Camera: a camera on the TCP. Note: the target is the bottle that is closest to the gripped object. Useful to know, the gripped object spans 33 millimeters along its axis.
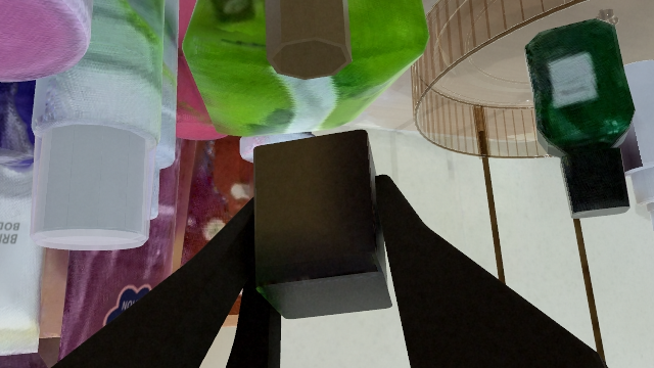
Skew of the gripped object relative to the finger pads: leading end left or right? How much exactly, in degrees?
right, 1°
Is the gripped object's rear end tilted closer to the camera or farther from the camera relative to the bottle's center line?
closer
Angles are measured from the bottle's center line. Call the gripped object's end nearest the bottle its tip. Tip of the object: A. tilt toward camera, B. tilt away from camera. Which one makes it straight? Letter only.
A
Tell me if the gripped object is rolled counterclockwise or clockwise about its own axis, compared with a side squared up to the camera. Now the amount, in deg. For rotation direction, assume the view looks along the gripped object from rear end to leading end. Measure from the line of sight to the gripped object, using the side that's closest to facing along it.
counterclockwise, 10°
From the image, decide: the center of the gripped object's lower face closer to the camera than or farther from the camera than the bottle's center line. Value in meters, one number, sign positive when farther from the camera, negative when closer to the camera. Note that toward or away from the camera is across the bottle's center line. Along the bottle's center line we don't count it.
0.0003
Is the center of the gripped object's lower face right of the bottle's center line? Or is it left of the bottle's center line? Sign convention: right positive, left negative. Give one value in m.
0.0016
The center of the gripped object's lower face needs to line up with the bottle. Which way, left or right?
left
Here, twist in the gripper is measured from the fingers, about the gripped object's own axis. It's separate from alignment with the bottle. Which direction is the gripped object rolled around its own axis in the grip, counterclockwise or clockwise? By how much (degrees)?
0°
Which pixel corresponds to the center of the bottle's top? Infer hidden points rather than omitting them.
[309, 60]
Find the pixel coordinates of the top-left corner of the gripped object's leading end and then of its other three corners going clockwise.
[250, 146], [366, 127], [380, 193], [285, 207]
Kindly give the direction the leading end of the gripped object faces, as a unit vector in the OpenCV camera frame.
[-0.06, -0.86, 0.51]
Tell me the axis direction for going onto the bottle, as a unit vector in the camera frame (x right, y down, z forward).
[-0.05, -0.97, 0.25]
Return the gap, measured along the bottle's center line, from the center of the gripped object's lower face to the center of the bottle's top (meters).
0.0319 m
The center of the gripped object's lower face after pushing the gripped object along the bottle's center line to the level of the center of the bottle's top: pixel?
[315, 60]
